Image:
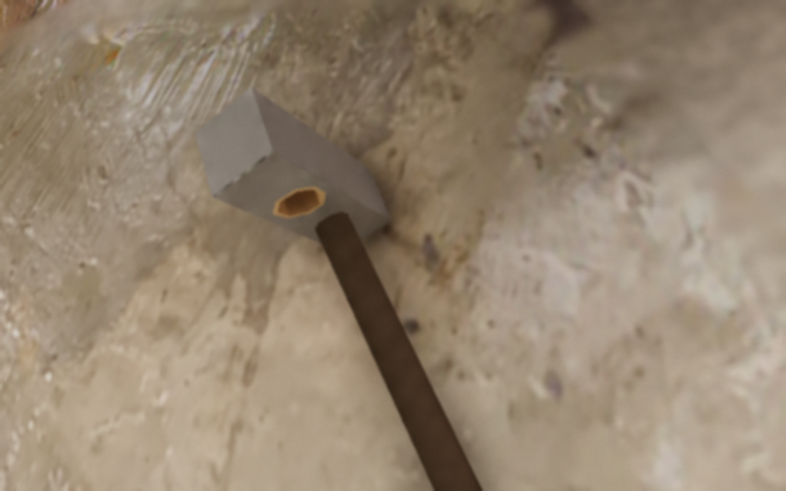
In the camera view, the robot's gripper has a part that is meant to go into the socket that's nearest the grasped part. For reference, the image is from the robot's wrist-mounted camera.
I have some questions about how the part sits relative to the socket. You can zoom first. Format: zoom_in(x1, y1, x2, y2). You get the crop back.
zoom_in(210, 150, 380, 320)
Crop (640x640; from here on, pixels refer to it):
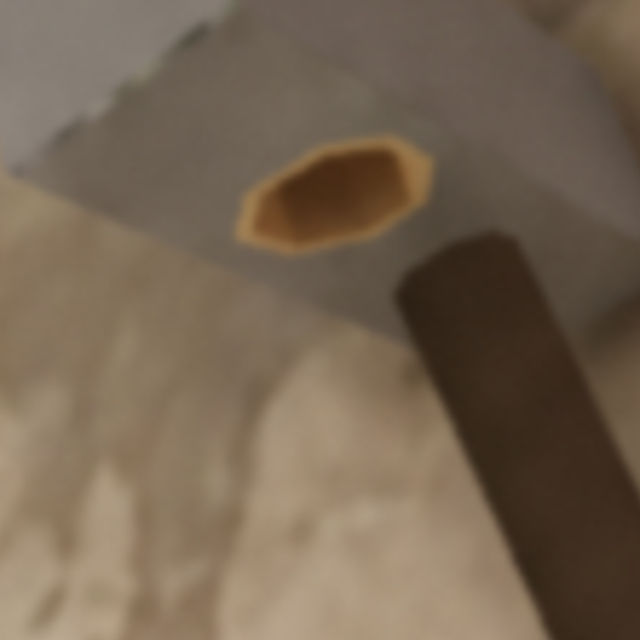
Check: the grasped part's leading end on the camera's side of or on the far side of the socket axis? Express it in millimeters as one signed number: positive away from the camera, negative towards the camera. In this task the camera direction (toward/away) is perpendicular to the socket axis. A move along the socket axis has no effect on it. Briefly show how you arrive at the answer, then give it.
Leading end at (455, 267), socket at (335, 199)
Gap along the axis ≈ 9.1 mm
Pushed straight in, it lands at (424, 184)
Its miss has a component of 14.5 px away from the camera
Scale that way ≈ 6.35 px/mm
Offset = 14.5 / 6.35 = 2.3 mm
Answer: 2.3
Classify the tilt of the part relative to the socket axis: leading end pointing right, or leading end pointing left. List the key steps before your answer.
Leading end at (455, 267)
30 mm back along its center line: (598, 571)
If it were straight, that would be at (566, 566)
The difference has a component of 29.9 px right
At about 12.31 px/mm, that's 29.9 / 12.31 = 2.4 mm
Its back end leans asin(2.4 / 30) = 5° that way, so its leading end points left
Answer: left
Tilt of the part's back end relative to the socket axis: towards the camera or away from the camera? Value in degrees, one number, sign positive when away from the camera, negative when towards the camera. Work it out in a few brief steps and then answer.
Leading end at (455, 267)
30 mm back along its center line: (598, 571)
If it were straight, that would be at (566, 566)
The difference has a component of 20.1 px away from the camera
At about 4.74 px/mm, that's 20.1 / 4.74 = 4.2 mm
Its back end leans asin(4.2 / 30) = 8° that way, so its leading end points towards the camera
Answer: 8
